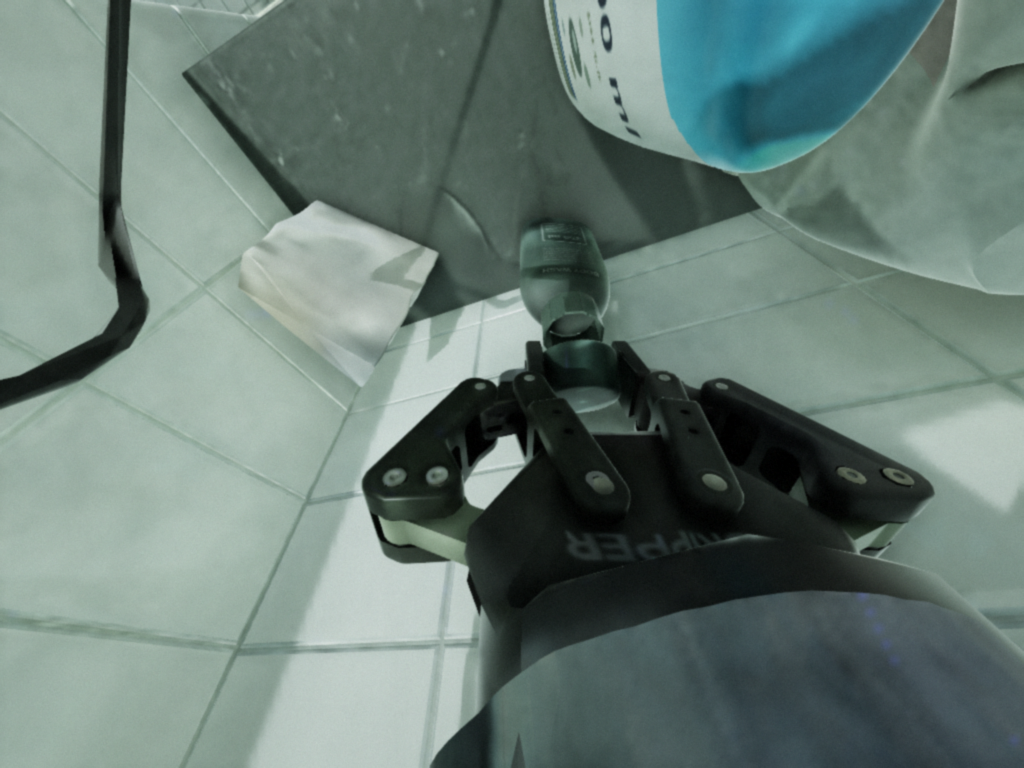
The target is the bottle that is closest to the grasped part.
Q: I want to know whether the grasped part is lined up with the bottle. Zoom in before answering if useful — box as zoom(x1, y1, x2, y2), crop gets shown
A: zoom(510, 250, 660, 400)
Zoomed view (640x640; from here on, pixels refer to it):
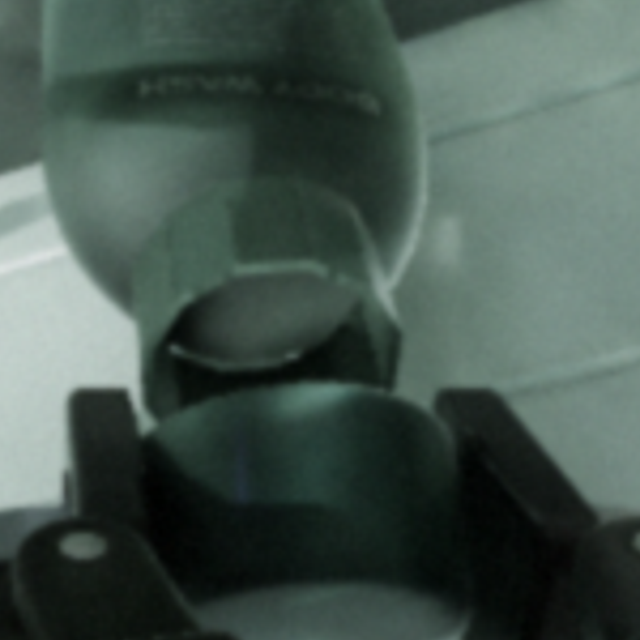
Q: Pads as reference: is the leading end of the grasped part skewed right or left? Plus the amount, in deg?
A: 0 degrees
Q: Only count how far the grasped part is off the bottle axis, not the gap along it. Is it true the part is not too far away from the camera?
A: Yes
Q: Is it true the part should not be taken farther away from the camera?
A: No
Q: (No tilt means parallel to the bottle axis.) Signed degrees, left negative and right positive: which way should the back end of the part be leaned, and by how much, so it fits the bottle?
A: +4°
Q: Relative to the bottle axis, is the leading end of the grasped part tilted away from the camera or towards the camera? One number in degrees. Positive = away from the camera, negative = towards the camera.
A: -18
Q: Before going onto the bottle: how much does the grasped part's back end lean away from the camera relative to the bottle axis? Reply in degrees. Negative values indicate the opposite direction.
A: 18
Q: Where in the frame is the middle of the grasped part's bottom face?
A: [283, 457]
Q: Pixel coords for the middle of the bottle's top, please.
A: [268, 370]
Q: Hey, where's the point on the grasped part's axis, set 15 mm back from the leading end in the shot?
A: [295, 574]
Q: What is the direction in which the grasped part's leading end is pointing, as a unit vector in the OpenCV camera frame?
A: [0.00, -0.90, 0.43]
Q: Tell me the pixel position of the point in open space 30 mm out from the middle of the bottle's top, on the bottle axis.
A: [301, 536]
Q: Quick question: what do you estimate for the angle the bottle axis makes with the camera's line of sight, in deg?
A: 39 degrees
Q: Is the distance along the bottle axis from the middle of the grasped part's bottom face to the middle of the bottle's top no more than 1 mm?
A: no
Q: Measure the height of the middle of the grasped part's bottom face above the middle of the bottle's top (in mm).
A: 18.6 mm
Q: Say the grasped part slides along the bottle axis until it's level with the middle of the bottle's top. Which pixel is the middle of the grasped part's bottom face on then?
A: [264, 360]
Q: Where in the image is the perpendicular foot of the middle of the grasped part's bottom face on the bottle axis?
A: [288, 468]
